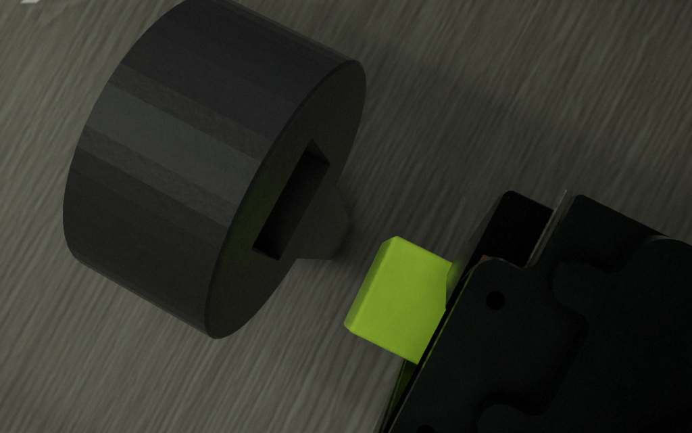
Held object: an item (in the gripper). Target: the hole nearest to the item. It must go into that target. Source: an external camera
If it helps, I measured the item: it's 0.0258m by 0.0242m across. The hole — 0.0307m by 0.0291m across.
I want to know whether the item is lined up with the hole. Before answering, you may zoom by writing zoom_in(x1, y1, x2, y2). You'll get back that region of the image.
zoom_in(80, 33, 480, 433)
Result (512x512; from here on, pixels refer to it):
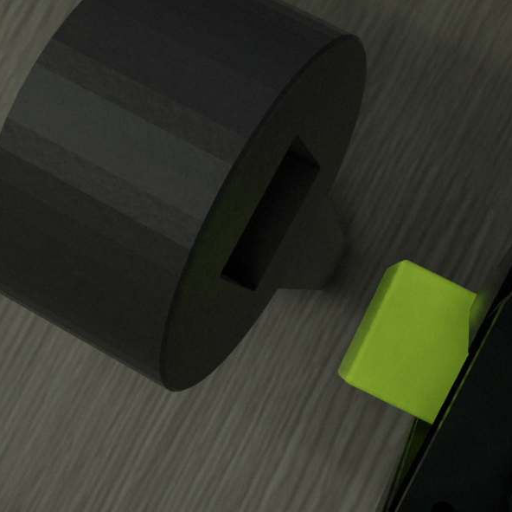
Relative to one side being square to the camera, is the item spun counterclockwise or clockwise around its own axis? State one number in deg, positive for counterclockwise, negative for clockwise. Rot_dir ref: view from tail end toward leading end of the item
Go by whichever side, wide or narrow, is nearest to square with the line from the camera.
-2
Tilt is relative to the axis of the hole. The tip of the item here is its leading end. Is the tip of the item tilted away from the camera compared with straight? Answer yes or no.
no
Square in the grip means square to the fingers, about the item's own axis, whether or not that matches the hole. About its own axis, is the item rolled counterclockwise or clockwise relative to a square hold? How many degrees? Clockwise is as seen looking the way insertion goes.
12° clockwise
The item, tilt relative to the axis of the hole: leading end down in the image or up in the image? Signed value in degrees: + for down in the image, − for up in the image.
2
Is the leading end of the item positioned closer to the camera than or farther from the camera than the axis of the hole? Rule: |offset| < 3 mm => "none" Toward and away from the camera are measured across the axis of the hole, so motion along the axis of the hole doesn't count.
none
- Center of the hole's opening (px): (274,218)
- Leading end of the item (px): (367,319)
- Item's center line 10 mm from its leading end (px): (415,342)
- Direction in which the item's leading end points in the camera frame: [-0.90, -0.44, -0.02]
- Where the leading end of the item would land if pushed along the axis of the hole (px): (254,258)
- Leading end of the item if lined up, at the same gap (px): (388,278)
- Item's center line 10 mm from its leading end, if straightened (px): (414,344)
